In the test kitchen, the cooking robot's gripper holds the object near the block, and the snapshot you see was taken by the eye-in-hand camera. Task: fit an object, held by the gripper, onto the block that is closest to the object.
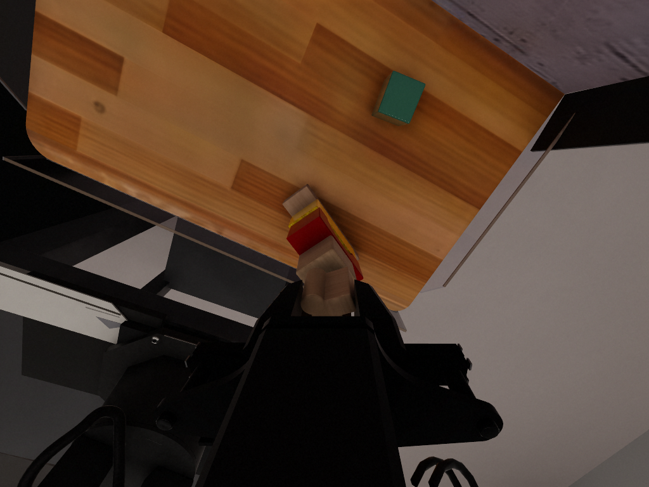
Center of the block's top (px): [326, 278]
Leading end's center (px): [329, 287]
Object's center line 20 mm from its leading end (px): [328, 309]
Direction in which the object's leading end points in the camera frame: [0.04, -0.42, 0.91]
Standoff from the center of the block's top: 14.7 mm
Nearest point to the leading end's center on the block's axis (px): [327, 290]
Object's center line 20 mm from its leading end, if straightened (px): [330, 307]
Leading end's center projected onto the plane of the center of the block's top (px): [328, 275]
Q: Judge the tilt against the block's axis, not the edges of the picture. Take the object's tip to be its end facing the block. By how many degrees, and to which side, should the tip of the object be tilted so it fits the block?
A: 3° to the left
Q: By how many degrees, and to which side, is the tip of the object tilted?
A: 3° to the right
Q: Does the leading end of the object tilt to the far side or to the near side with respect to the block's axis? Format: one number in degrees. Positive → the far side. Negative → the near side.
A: -4
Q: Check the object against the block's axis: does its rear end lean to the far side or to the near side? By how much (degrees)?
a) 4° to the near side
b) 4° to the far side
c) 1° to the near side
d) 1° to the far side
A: b
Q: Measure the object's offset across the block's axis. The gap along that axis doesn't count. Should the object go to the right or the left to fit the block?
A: It should go to the left.
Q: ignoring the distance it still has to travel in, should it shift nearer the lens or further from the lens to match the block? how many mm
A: further from the lens, 2.3 mm
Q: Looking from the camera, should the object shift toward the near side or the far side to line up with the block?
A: Far side
